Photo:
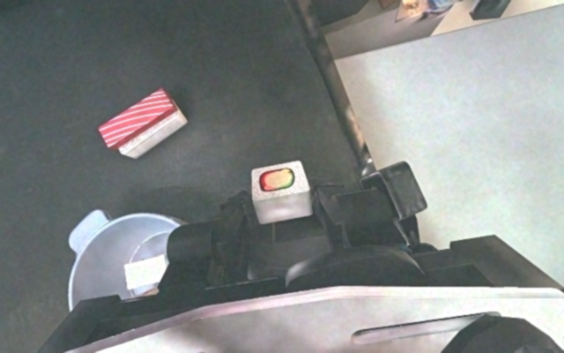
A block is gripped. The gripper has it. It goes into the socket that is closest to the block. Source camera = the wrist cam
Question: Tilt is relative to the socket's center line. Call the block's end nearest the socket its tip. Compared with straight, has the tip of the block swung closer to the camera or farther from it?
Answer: farther

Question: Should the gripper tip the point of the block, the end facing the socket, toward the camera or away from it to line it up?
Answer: Toward the camera

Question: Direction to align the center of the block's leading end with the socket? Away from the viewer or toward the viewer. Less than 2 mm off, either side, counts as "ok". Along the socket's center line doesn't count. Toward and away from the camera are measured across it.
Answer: Toward

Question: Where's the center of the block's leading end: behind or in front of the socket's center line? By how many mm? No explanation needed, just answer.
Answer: Behind, 5.3 mm

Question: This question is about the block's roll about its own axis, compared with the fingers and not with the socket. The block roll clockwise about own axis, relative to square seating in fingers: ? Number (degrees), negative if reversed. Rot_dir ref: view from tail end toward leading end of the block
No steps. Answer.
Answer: -3

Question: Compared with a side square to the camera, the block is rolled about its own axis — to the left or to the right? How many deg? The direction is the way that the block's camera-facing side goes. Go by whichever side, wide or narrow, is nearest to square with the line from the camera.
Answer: Left, 2°

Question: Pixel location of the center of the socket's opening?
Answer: [300, 221]

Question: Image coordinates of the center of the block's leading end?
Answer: [283, 202]

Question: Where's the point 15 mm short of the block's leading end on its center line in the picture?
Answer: [280, 186]

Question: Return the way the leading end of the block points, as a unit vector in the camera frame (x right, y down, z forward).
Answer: [0.16, 0.81, 0.57]

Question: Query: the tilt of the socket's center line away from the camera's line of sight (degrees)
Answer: 58°

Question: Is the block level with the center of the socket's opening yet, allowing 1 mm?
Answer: No

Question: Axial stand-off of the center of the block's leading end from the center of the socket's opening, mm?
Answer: 15.6 mm

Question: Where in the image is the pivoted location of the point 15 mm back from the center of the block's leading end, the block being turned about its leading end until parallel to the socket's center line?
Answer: [279, 183]

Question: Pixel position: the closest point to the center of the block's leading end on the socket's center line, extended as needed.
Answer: [297, 203]

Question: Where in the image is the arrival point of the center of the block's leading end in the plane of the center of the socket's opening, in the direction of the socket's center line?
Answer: [286, 220]
